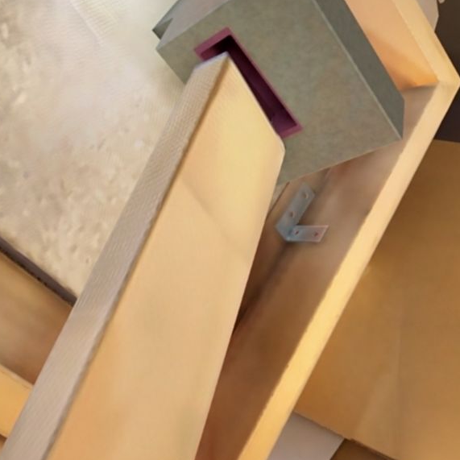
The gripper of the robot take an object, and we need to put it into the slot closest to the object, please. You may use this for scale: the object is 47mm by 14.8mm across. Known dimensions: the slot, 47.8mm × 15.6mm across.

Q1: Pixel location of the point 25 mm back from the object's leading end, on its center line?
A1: (226, 150)
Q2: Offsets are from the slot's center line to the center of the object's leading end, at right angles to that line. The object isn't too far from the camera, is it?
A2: No, it isn't.
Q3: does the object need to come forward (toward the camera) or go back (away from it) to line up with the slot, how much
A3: back, 2.5 mm
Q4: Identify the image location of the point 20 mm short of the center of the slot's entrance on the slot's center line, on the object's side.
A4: (239, 120)
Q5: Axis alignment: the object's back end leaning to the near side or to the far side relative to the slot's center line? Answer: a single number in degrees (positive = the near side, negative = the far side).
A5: 0
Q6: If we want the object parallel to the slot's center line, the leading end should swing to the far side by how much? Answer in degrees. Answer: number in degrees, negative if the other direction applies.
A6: 0
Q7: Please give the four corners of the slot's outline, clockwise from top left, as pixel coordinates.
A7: (199, 54), (230, 34), (297, 125), (266, 139)
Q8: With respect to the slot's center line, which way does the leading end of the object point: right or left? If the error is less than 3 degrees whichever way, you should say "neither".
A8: neither
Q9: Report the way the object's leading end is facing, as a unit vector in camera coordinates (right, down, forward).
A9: [0.31, -0.74, 0.59]
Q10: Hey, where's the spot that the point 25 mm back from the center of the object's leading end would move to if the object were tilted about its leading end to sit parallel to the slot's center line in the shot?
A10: (227, 150)
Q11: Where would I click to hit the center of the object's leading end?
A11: (242, 108)
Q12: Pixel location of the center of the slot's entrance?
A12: (249, 90)
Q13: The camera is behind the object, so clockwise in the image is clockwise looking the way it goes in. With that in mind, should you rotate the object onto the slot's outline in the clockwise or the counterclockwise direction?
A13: Rotate it in the counterclockwise direction.
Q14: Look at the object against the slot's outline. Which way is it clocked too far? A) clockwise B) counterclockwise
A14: A
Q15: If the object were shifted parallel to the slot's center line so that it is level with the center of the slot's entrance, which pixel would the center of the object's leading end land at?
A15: (250, 85)
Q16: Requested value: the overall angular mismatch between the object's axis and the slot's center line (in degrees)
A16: 1
